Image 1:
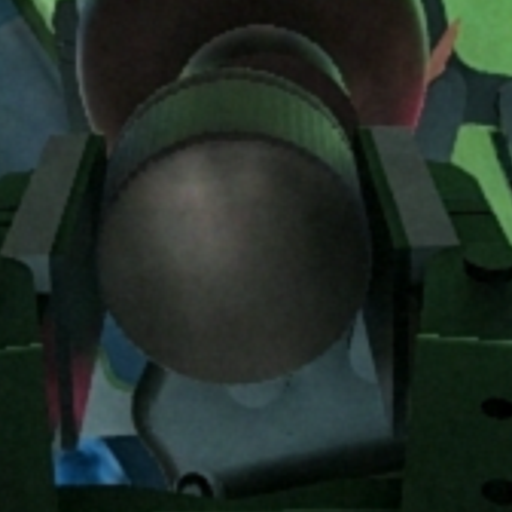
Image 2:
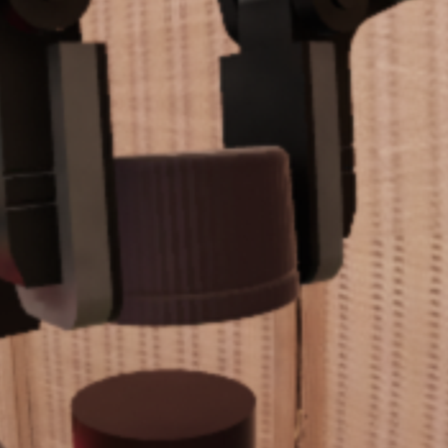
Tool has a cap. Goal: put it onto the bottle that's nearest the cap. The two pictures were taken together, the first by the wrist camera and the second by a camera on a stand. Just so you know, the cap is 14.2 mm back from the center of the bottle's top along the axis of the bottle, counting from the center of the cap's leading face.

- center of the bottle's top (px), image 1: (266, 149)
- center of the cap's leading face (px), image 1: (232, 184)
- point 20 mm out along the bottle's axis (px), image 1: (273, 194)
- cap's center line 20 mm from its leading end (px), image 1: (233, 256)
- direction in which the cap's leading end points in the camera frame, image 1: [-0.01, -0.28, 0.96]
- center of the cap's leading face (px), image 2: (189, 305)
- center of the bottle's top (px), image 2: (163, 400)
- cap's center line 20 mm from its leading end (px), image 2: (180, 172)
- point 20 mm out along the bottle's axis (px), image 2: (160, 273)
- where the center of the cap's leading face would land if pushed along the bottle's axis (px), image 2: (190, 392)
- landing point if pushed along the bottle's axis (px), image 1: (230, 152)

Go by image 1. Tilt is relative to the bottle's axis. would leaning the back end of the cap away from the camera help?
no

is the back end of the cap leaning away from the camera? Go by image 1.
yes

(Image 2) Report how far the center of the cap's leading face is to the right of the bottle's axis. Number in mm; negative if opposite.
4

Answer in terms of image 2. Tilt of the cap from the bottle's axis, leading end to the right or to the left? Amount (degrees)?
right, 2.6°

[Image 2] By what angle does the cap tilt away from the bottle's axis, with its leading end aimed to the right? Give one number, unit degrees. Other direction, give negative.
2.6
